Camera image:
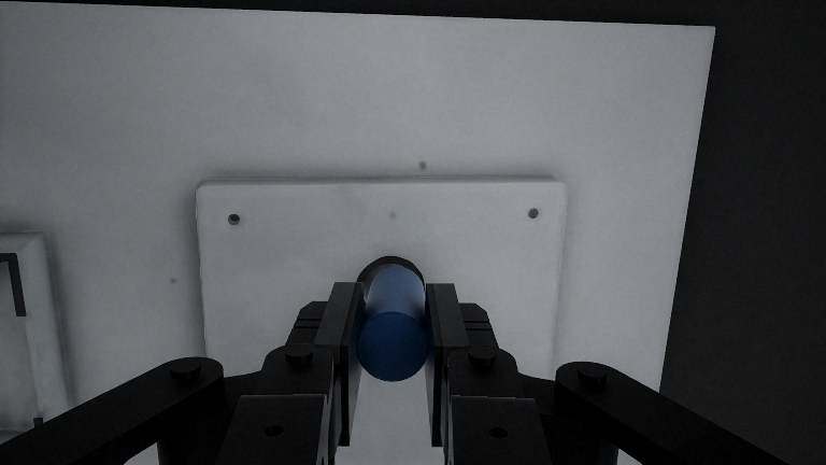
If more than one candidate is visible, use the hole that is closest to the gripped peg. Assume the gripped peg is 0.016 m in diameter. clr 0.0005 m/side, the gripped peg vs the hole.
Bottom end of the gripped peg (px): (397,292)
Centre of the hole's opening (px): (389,289)
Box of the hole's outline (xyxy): [362, 263, 416, 314]
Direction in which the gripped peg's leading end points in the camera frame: [0.00, -0.15, 0.99]
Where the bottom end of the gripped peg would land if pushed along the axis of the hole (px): (392,280)

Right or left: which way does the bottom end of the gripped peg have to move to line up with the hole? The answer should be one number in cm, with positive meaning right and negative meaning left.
-0.17

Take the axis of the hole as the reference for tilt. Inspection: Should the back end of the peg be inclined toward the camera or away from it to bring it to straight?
The back end should be inclined 11° away from the camera.

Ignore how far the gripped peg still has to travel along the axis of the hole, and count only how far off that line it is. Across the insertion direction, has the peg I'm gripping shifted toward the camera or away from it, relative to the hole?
It has shifted toward the camera.

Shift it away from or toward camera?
Away
